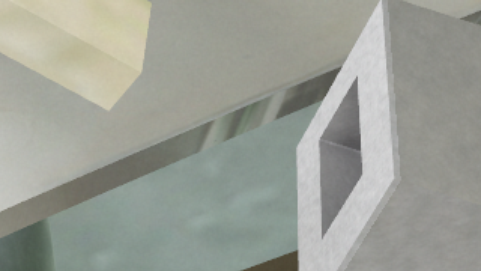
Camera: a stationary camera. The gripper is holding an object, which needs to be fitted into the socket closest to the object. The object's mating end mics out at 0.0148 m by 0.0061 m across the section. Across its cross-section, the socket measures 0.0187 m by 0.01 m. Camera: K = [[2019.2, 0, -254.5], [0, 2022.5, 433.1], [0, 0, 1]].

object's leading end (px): (132, 57)
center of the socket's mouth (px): (339, 156)
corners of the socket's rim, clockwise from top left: (357, 72), (362, 174), (321, 241), (318, 139)
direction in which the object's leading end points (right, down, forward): [0.88, 0.44, 0.16]
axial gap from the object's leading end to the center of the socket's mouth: 26.7 mm
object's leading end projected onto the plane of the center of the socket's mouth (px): (364, 129)
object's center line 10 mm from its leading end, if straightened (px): (44, 29)
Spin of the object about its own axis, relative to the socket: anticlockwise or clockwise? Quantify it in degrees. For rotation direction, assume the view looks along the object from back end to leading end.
anticlockwise, 2.1°
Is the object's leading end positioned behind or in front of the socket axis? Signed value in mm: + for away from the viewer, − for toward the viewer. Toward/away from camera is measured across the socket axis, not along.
-5.5
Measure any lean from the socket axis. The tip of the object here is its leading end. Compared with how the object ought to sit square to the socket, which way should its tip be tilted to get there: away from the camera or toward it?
Toward it
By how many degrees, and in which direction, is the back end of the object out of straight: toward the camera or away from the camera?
4.6°, toward the camera
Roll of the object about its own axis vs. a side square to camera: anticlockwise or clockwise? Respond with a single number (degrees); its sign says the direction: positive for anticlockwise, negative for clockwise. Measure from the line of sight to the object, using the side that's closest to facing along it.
-28.8
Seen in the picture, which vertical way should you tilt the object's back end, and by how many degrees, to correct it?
Down, 11.1°
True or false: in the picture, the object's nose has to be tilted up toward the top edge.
True
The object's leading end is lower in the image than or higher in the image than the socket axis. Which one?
higher
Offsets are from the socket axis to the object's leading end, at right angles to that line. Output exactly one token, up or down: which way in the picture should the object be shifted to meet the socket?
down
